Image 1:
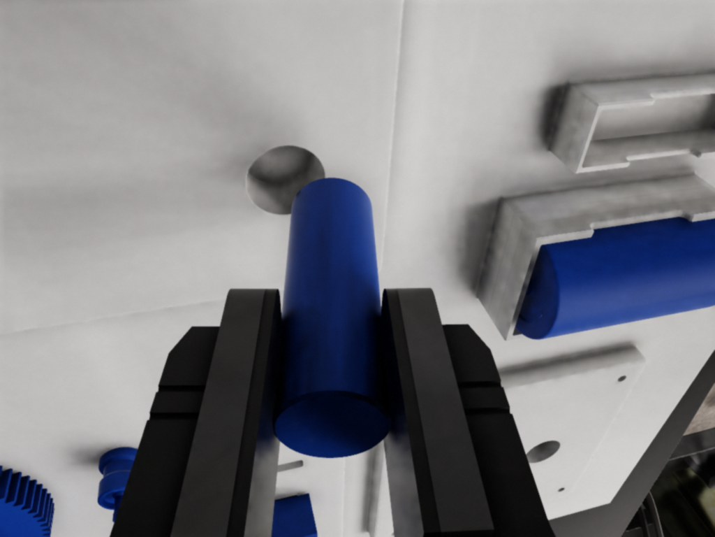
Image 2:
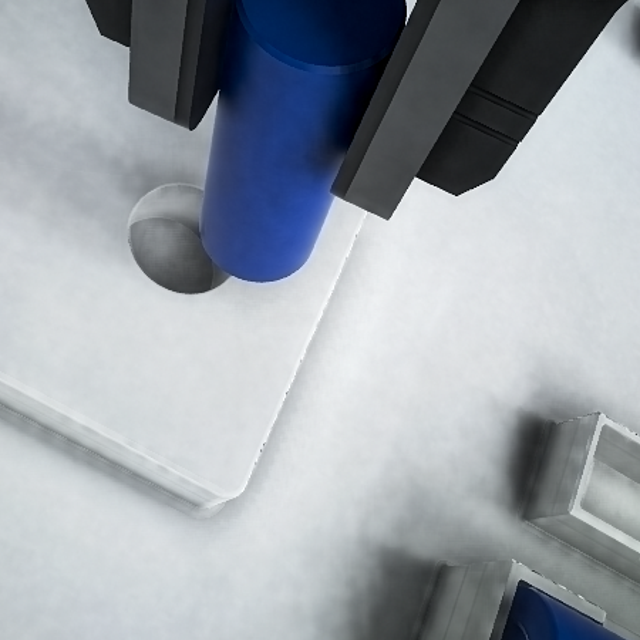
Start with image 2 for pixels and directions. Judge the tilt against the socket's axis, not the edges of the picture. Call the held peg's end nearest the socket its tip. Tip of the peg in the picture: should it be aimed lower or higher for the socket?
higher
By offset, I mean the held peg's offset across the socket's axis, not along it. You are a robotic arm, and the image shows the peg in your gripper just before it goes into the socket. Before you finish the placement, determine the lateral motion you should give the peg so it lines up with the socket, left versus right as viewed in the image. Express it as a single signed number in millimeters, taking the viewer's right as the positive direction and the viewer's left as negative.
-6.5 mm
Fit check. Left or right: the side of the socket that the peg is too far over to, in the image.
Right
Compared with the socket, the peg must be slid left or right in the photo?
Left
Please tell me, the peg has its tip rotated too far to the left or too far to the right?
Too far to the right.
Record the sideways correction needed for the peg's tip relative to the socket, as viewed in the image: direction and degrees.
Left, 13°
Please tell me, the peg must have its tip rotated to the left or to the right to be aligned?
To the left.
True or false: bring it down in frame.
False
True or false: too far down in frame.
True
